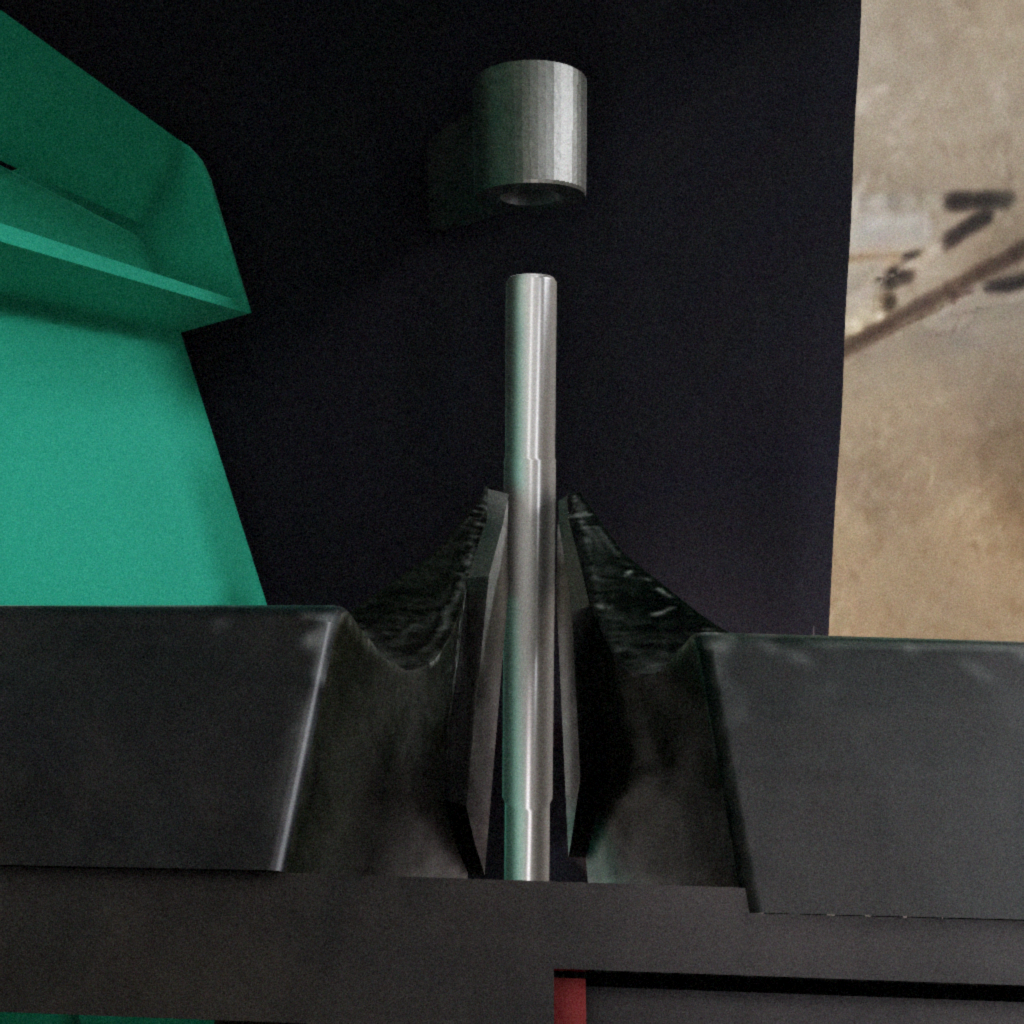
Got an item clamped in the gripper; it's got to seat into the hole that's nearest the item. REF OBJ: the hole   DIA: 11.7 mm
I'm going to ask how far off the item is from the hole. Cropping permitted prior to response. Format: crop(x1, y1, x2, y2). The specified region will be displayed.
crop(370, 170, 720, 520)
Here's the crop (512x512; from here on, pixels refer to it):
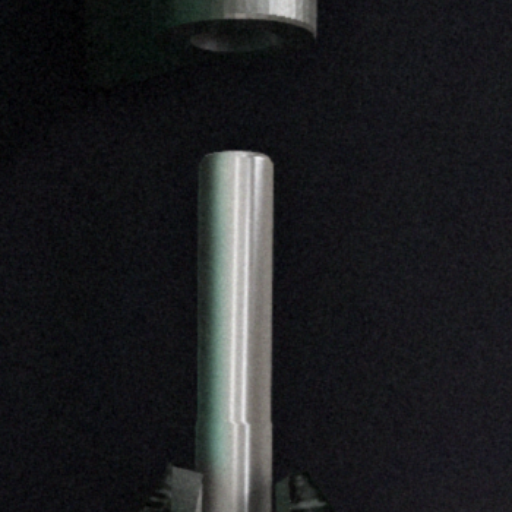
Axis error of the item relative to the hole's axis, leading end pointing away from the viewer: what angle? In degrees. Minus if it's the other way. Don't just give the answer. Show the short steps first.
If it were straight, the item would be seen about 82° from end-on
It's seen about 78° from end-on
Its tail end leans 82 - 78 = 4° toward the viewer, so its leading end points away from the viewer
Answer: 4
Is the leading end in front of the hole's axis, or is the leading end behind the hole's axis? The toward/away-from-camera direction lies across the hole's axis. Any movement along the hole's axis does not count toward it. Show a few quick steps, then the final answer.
Leading end at (236, 157), hole at (234, 40)
Gap along the axis ≈ 15.6 mm
Pushed straight in, it lands at (235, 33)
Its miss has a component of 7.0 px toward the viewer
Scale that way ≈ 1.98 px/mm
Offset = 7.0 / 1.98 = 3.5 mm
Answer: in front
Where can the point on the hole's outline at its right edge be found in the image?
(278, 40)
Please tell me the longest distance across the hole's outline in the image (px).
87
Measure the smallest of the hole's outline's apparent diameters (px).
23
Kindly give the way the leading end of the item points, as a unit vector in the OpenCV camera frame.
[0.01, -1.00, -0.09]
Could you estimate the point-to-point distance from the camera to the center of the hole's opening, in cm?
16.0 cm
